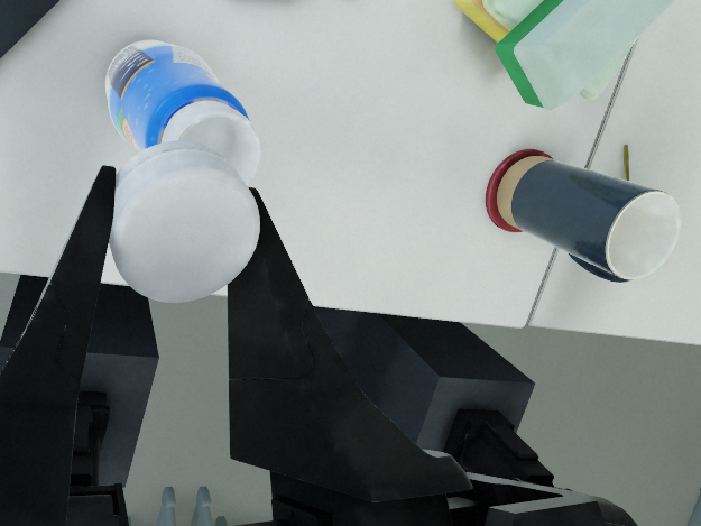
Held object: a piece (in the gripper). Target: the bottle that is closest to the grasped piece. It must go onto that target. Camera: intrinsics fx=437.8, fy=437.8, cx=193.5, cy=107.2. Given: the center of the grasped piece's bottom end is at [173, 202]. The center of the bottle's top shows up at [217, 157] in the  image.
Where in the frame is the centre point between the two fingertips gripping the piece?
[171, 181]

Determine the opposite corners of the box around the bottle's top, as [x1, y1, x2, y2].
[171, 111, 260, 201]

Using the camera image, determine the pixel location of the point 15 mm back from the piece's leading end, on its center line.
[186, 230]

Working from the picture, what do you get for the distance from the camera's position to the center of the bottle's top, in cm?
15.4 cm

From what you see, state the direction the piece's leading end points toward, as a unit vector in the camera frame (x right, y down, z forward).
[-0.27, -0.29, 0.92]

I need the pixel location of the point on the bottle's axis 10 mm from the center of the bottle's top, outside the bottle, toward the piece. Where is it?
[225, 165]

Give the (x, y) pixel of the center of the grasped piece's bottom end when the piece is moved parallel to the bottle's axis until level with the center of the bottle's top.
[163, 180]

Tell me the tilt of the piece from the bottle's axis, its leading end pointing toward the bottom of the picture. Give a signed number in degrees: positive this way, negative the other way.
-6

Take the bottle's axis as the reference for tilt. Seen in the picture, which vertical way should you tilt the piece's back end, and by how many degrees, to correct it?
Up, 6°

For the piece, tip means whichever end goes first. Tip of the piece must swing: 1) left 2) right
2

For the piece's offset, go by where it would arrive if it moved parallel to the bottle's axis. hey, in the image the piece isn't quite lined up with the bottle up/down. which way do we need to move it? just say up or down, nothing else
up

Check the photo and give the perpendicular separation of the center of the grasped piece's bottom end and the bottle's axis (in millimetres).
20 mm
